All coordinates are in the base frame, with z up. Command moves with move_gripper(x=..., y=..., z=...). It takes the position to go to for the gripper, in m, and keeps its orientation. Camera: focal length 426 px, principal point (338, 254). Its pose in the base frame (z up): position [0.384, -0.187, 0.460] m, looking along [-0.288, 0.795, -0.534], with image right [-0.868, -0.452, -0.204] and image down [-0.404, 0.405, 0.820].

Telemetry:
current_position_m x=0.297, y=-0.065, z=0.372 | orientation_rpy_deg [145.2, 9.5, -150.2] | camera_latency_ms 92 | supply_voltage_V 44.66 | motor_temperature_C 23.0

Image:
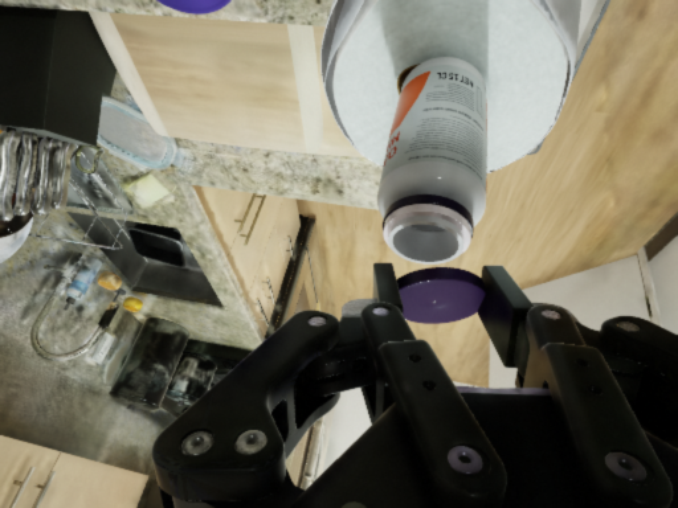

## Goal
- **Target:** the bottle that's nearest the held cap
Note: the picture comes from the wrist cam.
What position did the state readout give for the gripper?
x=0.297, y=-0.065, z=0.372

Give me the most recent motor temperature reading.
23.0 C

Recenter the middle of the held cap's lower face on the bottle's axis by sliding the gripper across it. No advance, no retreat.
move_gripper(x=0.302, y=-0.061, z=0.372)

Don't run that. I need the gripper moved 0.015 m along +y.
move_gripper(x=0.297, y=-0.050, z=0.372)
